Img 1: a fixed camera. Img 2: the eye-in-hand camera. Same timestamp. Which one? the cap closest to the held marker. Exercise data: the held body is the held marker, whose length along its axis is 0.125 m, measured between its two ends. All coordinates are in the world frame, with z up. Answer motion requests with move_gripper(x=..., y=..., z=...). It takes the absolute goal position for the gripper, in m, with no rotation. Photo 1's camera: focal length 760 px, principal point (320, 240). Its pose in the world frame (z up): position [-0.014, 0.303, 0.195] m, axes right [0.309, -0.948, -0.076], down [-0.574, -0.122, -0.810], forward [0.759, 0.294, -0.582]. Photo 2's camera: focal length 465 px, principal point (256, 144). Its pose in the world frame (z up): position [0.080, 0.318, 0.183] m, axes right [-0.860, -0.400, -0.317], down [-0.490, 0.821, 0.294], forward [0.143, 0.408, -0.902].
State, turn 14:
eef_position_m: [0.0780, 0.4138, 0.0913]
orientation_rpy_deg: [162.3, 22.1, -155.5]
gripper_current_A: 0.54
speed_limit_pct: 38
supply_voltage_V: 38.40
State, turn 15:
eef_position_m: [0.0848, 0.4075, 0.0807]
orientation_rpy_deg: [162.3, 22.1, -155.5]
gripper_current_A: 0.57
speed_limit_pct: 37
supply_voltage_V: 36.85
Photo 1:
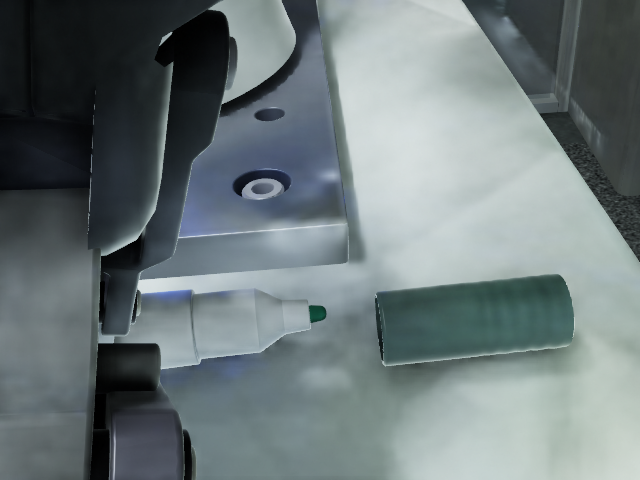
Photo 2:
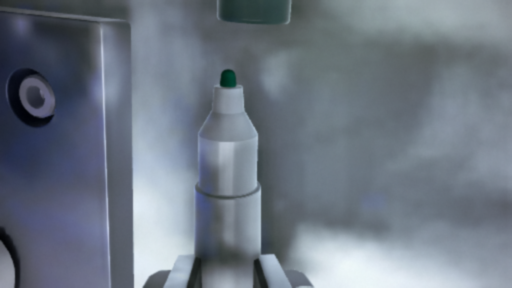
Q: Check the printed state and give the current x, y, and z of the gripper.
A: [0.0848, 0.4075, 0.0807]

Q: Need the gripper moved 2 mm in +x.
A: move_gripper(x=0.0868, y=0.4075, z=0.0807)

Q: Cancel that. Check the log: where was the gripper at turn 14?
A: [0.0780, 0.4138, 0.0913]
